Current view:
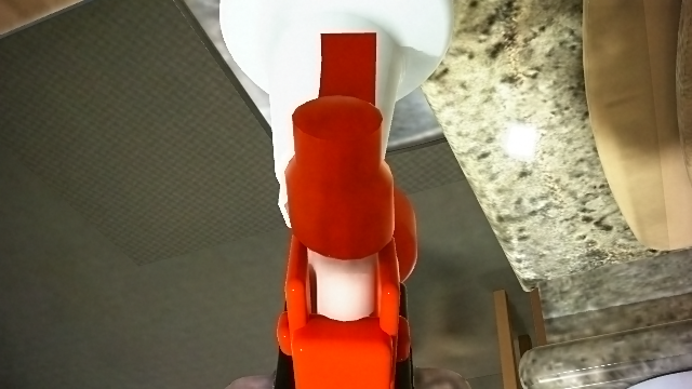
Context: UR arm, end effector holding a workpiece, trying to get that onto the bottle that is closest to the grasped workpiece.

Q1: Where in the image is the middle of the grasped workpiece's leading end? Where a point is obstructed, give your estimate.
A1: (356, 223)
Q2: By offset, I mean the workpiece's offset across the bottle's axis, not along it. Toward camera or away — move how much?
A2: 3.3 mm away from the camera.
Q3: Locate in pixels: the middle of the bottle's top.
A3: (326, 211)
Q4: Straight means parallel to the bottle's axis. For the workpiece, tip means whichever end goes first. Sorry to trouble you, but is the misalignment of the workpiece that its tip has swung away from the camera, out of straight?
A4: Yes
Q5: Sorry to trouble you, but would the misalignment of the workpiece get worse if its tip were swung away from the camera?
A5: Yes
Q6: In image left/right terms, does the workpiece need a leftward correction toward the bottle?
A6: Yes
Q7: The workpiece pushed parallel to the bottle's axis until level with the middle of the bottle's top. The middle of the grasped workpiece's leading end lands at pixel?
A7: (356, 204)
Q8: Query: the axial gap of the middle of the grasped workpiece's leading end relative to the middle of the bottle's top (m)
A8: 0.0067 m
